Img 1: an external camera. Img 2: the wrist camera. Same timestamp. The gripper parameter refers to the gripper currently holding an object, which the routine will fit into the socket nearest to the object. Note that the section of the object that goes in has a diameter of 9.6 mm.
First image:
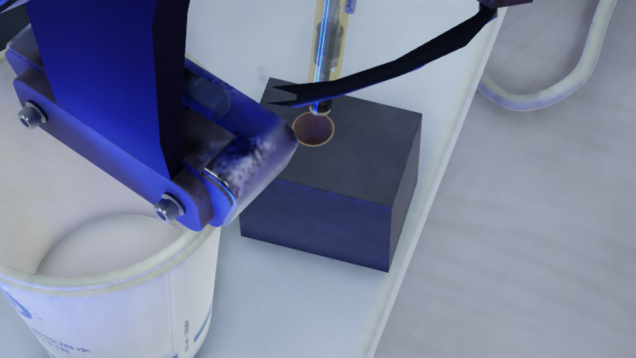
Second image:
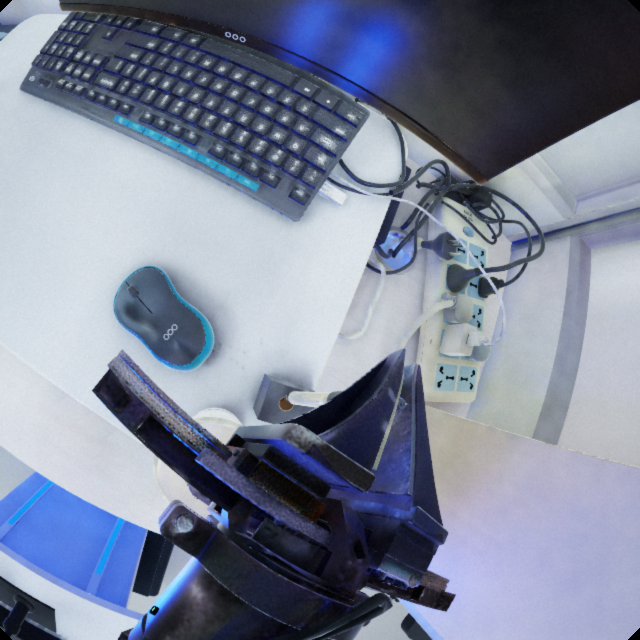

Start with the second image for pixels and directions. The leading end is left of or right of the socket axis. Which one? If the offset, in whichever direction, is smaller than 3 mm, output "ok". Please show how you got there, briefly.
Leading end at (289, 397), socket at (286, 403)
Gap along the axis ≈ 2.0 mm
Pushed straight in, it lands at (289, 396)
Its miss has a component of 2.9 px right
Scale that way ≈ 1.25 px/mm
Offset = 2.9 / 1.25 = 2.3 mm
Answer: ok
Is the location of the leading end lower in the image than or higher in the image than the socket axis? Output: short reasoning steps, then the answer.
Leading end at (289, 397), socket at (286, 403)
Gap along the axis ≈ 2.0 mm
Pushed straight in, it lands at (289, 396)
Its miss has a component of 6.8 px up in the image
Scale that way ≈ 1.23 px/mm
Offset = 6.8 / 1.23 = 5.5 mm
Answer: higher
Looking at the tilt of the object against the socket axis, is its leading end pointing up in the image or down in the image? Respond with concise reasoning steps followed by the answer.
Leading end at (289, 397)
50 mm back along its center line: (315, 399)
If it were straight, that would be at (306, 413)
The difference has a component of 13.2 px up in the image
At about 1.54 px/mm, that's 13.2 / 1.54 = 8.6 mm
Its back end leans asin(8.6 / 50) = 10° that way, so its leading end points down in the image
Answer: down
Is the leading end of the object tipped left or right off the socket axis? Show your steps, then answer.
Leading end at (289, 397)
50 mm back along its center line: (315, 399)
If it were straight, that would be at (306, 413)
The difference has a component of 8.8 px right
At about 1.55 px/mm, that's 8.8 / 1.55 = 5.7 mm
Its back end leans asin(5.7 / 50) = 7° that way, so its leading end points left
Answer: left
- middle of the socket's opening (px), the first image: (313, 128)
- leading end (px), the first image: (319, 108)
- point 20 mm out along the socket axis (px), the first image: (312, 88)
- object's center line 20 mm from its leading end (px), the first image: (326, 57)
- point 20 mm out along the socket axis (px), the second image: (291, 410)
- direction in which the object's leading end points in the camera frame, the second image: [-0.41, 0.21, 0.89]
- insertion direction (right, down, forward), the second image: [-0.31, 0.04, 0.95]
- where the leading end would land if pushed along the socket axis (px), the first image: (319, 112)
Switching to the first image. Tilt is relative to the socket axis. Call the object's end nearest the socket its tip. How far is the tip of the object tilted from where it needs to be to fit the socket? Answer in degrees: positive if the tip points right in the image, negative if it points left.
-6°
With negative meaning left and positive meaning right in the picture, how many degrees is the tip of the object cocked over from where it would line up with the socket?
-6°
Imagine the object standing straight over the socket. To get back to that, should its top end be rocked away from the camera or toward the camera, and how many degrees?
Toward the camera, 10 degrees.
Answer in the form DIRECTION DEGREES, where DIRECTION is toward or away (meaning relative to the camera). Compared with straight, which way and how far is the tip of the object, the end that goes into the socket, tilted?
toward 10
